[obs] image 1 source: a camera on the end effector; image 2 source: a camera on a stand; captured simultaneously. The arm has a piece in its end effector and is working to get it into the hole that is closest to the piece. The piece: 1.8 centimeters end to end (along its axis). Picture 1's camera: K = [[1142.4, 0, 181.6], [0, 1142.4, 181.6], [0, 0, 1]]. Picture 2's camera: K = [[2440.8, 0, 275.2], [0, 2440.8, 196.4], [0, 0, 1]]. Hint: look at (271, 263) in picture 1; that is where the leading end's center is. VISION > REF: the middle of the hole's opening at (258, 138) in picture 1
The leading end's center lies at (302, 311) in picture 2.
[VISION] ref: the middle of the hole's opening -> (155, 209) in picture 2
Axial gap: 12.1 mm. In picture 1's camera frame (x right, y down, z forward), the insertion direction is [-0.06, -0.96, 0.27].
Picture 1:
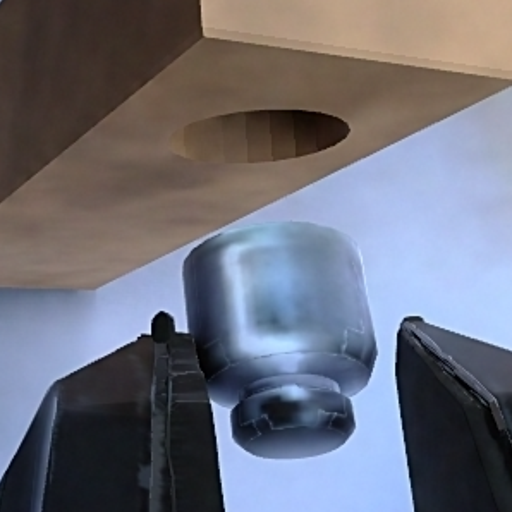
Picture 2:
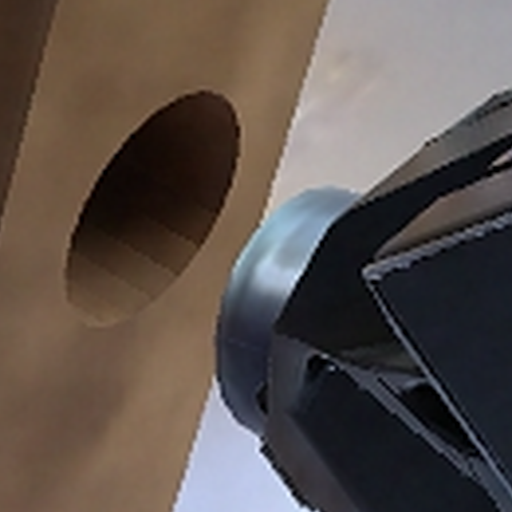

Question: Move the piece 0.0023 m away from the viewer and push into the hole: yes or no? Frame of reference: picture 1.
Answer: No. That move goes the wrong way. Tilt the piece's tail end 2.6° to the left and 16.6° away from the viewer, pivoting on its leading end. Move the piece 0.0023 m toward the viewer. Then guide it straight in.
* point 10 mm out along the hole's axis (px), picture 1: (265, 237)
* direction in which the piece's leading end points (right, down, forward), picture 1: [-0.07, -0.84, 0.53]
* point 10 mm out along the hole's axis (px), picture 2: (271, 277)
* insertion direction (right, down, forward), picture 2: [-0.78, -0.44, 0.44]
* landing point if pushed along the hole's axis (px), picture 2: (161, 228)
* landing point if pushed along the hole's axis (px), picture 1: (261, 144)
